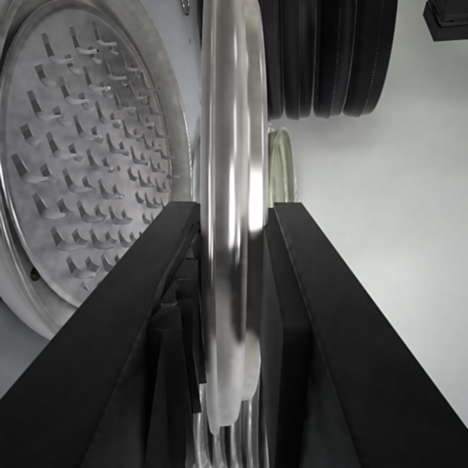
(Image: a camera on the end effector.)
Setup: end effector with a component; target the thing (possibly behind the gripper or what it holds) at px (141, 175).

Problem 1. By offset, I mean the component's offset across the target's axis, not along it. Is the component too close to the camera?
Yes.
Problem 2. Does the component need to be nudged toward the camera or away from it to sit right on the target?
Away from it
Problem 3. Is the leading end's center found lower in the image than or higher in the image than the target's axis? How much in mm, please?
lower, 12.7 mm
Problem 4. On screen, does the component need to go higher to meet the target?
Yes
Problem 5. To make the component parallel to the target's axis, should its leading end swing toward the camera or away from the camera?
away
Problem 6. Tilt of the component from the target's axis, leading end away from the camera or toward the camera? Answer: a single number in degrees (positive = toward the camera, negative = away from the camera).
12
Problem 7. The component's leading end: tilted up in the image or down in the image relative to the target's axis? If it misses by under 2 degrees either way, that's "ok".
ok
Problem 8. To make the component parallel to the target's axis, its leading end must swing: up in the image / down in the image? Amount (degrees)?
down, 1 degree
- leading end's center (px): [214, 205]
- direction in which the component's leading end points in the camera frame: [-1.00, 0.00, -0.02]
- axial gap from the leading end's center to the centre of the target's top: 33.1 mm
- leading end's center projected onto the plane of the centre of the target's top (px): [134, 206]
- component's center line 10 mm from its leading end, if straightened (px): [240, 205]
